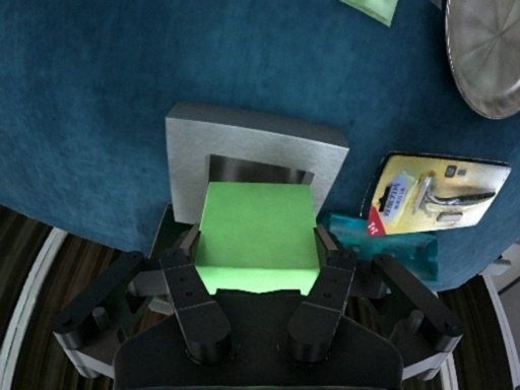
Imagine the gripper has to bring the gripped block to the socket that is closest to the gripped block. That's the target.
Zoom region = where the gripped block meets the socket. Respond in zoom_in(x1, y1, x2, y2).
zoom_in(150, 90, 390, 330)
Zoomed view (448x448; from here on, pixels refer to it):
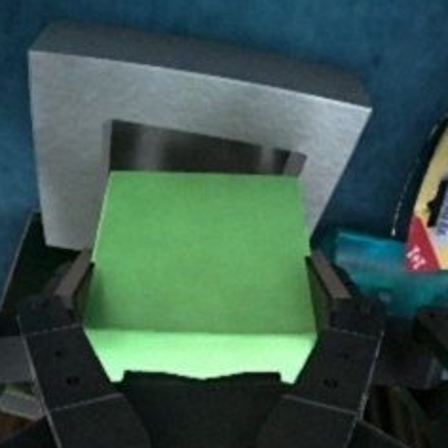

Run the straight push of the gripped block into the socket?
No. Turn the gripped block 9° clockwise, as seen from its rear end. Move the gripped block 4.7 mm left and 10.4 mm closer to the camera. Then slide it straight in.

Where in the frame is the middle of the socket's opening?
(192, 199)

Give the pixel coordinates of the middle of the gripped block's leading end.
(202, 224)

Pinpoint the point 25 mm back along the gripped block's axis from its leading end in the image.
(199, 273)

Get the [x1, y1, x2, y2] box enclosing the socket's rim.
[99, 117, 309, 261]

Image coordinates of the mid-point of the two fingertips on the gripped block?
(201, 277)

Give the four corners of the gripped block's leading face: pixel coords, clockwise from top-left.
(108, 167), (298, 174), (277, 268), (127, 262)

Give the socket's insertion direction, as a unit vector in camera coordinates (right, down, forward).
[0.04, -0.70, 0.72]

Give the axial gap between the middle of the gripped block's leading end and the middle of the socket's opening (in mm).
3.5

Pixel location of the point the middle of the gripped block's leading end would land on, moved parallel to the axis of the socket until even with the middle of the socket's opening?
(202, 218)

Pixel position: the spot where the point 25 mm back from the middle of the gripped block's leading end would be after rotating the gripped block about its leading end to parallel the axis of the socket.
(199, 272)

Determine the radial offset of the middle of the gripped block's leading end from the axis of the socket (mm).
11.4
